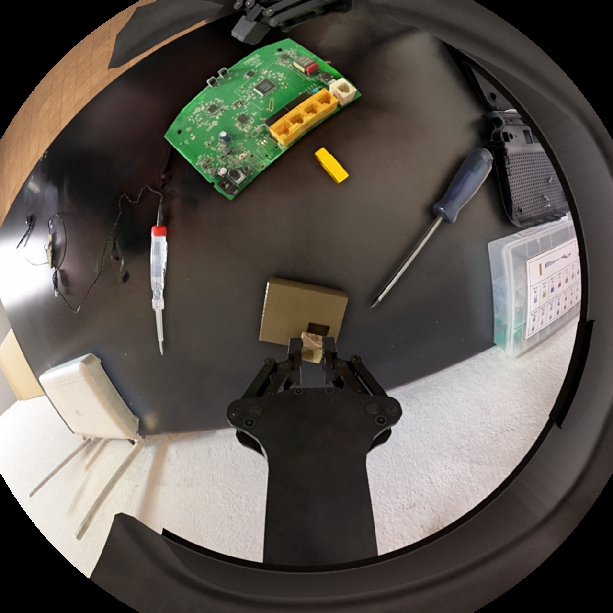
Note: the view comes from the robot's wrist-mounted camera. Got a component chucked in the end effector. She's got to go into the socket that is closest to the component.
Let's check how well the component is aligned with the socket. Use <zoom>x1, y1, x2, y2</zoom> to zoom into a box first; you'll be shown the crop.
<zoom>280, 290, 380, 390</zoom>
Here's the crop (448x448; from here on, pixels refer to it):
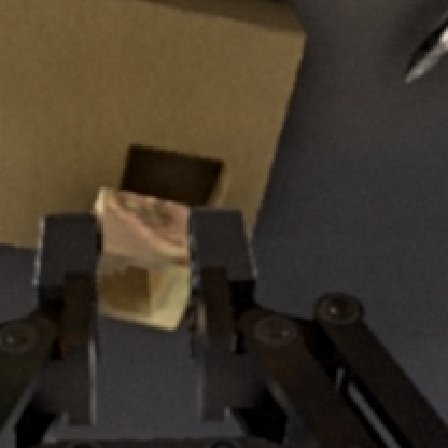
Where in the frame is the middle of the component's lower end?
[137, 227]
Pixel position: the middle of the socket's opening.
[172, 191]
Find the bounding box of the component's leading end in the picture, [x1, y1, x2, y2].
[80, 187, 196, 265]
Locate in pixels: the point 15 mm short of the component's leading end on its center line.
[140, 288]
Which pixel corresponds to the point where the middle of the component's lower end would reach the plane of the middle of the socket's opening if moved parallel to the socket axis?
[136, 194]
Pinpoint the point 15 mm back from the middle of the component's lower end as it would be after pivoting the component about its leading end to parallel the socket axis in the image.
[139, 270]
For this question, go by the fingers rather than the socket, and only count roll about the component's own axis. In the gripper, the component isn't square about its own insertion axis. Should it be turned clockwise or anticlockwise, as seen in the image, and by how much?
anticlockwise, 19°
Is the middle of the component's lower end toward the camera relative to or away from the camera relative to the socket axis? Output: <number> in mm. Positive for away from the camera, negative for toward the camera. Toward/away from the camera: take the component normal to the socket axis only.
0
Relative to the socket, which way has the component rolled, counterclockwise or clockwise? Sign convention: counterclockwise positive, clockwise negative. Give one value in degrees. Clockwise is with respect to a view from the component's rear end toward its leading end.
-5
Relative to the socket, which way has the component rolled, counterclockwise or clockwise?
clockwise
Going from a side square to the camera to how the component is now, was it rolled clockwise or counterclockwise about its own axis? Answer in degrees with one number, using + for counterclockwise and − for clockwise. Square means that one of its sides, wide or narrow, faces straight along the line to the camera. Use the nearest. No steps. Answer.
-20
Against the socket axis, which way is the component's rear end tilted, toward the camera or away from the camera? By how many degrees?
away, 13°
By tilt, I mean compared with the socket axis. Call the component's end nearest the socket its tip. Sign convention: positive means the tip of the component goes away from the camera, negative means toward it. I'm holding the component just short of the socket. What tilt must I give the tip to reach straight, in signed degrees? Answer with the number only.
13
